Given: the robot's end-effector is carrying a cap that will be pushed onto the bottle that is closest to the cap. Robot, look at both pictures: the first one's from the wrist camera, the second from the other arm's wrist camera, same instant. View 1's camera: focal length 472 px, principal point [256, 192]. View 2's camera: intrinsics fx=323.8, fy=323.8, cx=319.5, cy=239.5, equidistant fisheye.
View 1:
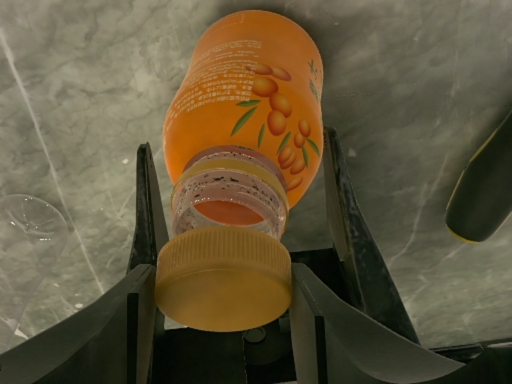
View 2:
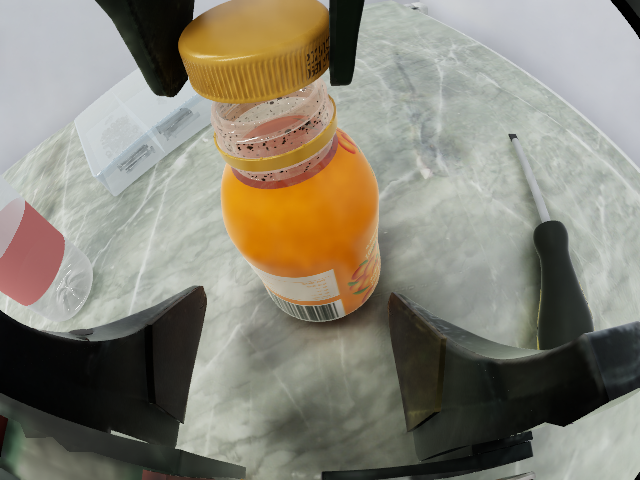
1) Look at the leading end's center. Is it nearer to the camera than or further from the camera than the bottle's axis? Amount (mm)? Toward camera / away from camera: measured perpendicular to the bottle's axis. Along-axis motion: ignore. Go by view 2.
1.1 mm nearer

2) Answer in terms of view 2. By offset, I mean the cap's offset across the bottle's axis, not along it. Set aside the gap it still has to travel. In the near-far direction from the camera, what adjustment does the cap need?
Move it farther from the camera.

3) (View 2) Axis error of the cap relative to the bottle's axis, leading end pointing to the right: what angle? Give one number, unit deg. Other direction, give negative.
-4.4

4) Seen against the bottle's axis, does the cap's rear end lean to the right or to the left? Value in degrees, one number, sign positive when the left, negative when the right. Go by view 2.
-4.4

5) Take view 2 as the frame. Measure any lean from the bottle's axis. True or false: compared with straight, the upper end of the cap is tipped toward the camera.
True

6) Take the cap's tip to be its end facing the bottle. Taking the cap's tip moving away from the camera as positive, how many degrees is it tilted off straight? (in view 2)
9.4°

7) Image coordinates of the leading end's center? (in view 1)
[224, 265]

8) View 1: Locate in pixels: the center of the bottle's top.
[224, 236]

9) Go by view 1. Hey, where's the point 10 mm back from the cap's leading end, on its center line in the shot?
[224, 294]

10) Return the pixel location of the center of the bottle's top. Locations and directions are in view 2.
[264, 90]

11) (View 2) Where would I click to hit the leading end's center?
[259, 57]

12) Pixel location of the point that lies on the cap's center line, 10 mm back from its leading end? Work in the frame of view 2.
[253, 27]

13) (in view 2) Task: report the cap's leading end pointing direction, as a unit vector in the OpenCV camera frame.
[0.04, 0.42, 0.90]

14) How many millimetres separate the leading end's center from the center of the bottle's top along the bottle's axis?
11.2 mm

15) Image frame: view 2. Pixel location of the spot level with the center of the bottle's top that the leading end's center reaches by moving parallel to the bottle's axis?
[269, 90]

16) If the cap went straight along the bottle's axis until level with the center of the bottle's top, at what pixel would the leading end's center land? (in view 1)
[229, 238]
